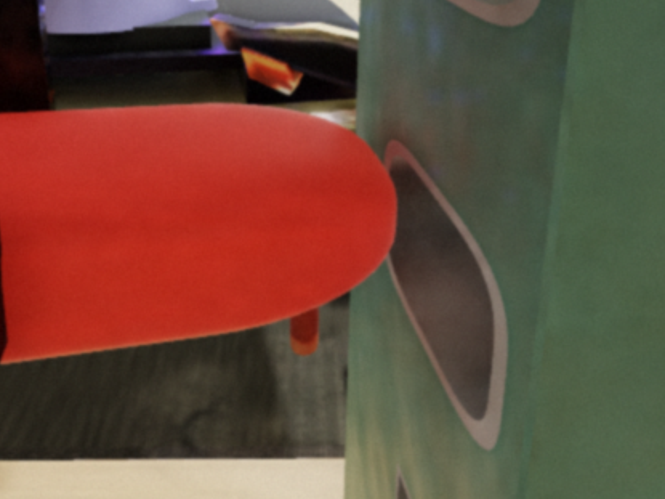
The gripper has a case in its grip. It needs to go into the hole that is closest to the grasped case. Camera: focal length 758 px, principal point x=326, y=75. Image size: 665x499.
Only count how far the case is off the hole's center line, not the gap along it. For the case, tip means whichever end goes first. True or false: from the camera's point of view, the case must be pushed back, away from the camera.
False
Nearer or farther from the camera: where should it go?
nearer
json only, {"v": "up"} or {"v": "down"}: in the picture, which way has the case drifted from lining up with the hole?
{"v": "up"}
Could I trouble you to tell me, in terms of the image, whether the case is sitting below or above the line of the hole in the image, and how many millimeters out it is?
Above, 11 mm
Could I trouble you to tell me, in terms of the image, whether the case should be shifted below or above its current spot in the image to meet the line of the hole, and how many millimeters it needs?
Below, 11 mm
